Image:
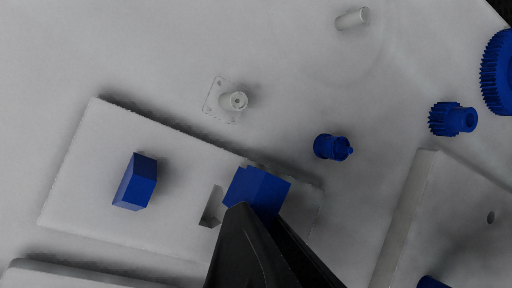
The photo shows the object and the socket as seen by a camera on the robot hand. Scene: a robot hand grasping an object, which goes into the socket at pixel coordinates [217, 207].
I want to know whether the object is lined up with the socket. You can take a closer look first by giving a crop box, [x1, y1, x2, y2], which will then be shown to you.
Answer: [160, 110, 320, 270]
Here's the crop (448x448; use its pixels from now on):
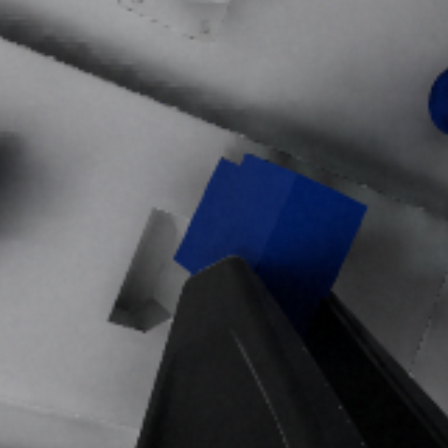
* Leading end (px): (219, 217)
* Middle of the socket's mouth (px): (159, 273)
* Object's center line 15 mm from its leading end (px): (261, 242)
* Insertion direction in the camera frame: [-0.43, -0.10, 0.90]
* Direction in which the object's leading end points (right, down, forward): [-0.43, -0.11, 0.90]
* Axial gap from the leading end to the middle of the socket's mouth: 6.0 mm
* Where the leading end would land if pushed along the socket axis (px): (205, 209)
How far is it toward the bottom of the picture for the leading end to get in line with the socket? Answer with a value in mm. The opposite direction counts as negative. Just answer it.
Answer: +9.4
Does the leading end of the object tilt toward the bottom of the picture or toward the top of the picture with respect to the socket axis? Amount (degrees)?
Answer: 0°
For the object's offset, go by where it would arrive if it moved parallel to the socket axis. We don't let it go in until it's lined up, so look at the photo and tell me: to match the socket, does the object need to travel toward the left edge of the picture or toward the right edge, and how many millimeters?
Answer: Toward the left edge, 7.7 mm
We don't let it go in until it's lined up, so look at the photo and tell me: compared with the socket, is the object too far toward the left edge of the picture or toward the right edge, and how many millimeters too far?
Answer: Toward the right edge, 7.7 mm
